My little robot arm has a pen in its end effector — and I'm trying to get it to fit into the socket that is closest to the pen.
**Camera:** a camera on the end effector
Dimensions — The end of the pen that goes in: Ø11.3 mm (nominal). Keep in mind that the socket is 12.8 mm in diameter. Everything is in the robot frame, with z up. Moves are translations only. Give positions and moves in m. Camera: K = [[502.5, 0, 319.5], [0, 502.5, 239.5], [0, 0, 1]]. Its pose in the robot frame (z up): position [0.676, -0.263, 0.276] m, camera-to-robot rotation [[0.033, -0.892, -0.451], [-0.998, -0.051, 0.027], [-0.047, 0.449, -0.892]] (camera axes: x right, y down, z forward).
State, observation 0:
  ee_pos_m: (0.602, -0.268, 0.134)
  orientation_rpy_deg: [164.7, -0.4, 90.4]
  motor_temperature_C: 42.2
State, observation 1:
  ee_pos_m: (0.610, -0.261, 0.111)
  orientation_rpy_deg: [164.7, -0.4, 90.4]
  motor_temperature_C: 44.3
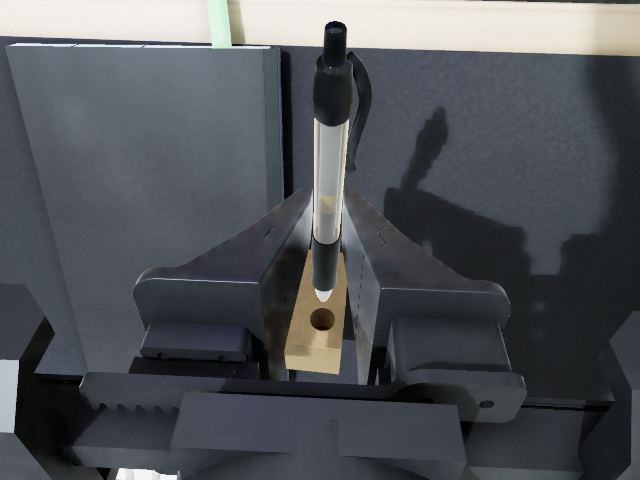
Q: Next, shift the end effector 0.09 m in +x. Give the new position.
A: (0.700, -0.261, 0.111)

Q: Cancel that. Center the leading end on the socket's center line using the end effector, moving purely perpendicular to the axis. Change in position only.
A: (0.000, 0.000, 0.000)
